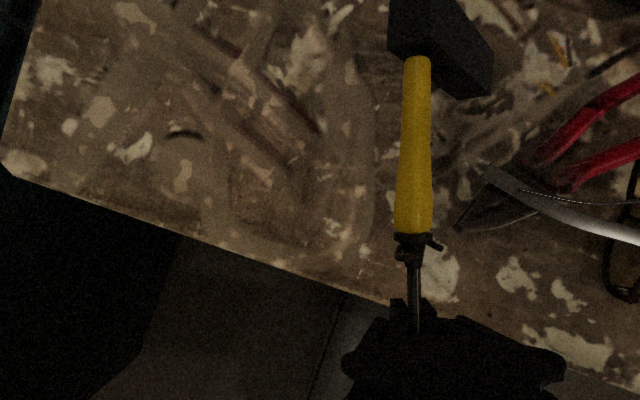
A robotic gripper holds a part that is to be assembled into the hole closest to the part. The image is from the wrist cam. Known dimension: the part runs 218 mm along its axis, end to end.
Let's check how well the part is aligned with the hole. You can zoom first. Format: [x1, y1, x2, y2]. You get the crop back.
[330, 10, 500, 180]
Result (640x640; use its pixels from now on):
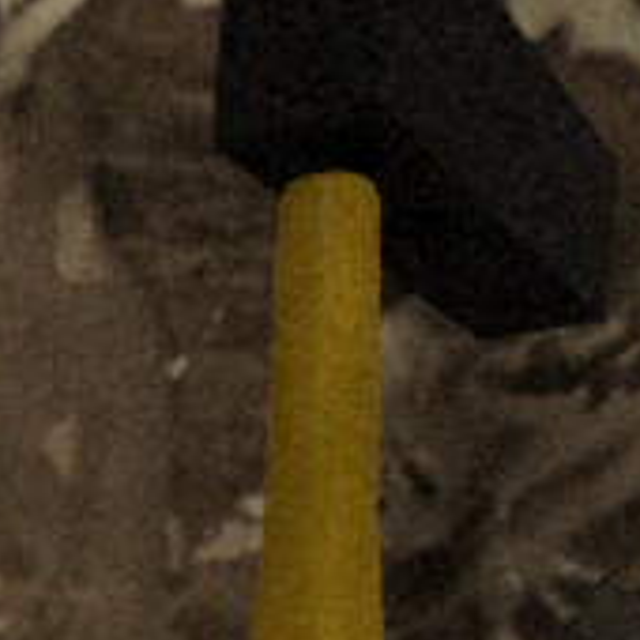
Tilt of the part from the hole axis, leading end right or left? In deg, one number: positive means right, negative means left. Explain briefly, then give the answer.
Leading end at (330, 187)
50 mm back along its center line: (322, 534)
If it were straight, that would be at (304, 532)
The difference has a component of 18.5 px right
At about 7.08 px/mm, that's 18.5 / 7.08 = 2.6 mm
Its rear end leans asin(2.6 / 50) = 3° that way, so its leading end points left
Final answer: -3
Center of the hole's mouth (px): (332, 158)
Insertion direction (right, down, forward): [0.07, -1.00, -0.02]
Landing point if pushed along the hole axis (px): (332, 159)
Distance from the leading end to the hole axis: 0.1 mm
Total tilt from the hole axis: 5°
